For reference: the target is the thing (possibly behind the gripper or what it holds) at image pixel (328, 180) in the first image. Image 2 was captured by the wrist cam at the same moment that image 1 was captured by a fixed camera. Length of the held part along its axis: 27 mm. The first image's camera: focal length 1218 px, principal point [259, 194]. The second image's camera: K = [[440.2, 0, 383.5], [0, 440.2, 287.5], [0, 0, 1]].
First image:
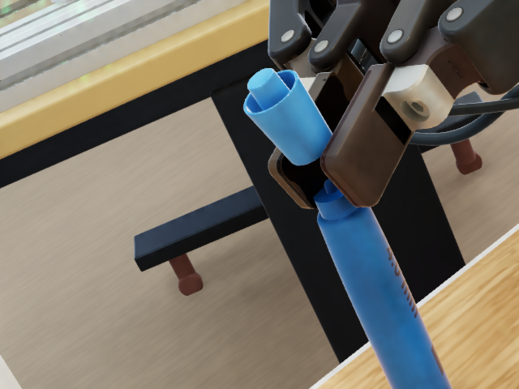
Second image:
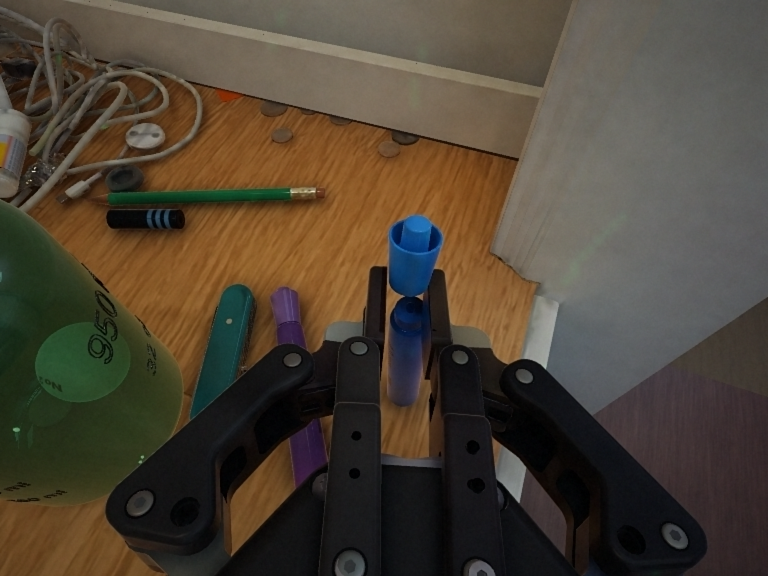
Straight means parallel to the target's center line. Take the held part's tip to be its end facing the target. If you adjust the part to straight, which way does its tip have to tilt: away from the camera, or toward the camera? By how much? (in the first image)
Toward the camera, 4.7 degrees

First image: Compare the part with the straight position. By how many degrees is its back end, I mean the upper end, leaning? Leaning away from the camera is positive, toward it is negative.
-4.7°

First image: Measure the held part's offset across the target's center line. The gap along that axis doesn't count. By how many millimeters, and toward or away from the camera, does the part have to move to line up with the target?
2 mm away from the camera.

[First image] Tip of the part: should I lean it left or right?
Left.

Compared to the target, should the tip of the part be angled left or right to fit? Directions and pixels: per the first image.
Left.
